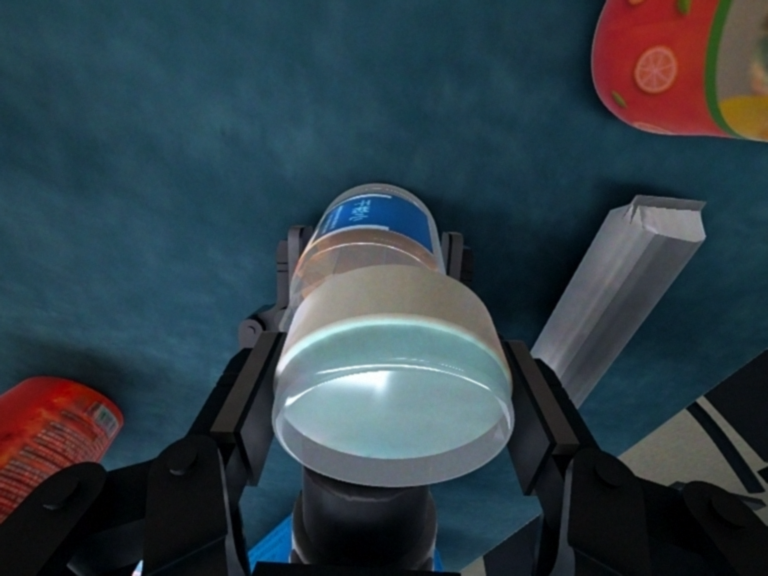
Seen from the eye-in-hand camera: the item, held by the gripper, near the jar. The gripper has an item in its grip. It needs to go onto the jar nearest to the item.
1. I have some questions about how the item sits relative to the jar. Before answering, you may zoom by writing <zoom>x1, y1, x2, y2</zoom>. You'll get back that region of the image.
<zoom>200, 80, 650, 530</zoom>
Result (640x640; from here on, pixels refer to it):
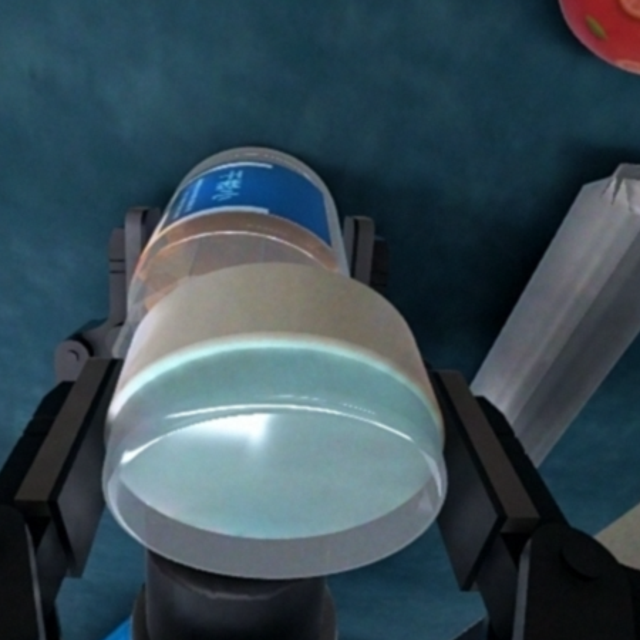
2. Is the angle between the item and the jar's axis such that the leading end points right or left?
Left
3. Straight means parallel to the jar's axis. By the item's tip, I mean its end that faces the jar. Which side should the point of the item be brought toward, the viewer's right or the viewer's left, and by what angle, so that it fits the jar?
The viewer's right, 1.5°
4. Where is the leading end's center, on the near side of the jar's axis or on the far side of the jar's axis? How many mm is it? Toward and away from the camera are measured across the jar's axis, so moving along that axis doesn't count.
3.5 mm to the near side
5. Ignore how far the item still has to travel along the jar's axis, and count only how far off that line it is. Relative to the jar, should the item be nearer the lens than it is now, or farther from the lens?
Farther
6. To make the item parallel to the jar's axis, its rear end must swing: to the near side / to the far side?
Near side
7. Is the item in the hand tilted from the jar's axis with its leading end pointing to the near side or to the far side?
Near side
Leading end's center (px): (272, 379)
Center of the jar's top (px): (234, 375)
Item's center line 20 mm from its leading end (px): (273, 453)
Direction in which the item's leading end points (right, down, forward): [0.01, -0.61, 0.79]
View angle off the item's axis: 48.0°
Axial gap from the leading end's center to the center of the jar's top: 4.1 mm
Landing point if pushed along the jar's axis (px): (272, 367)
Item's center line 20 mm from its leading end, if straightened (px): (270, 450)
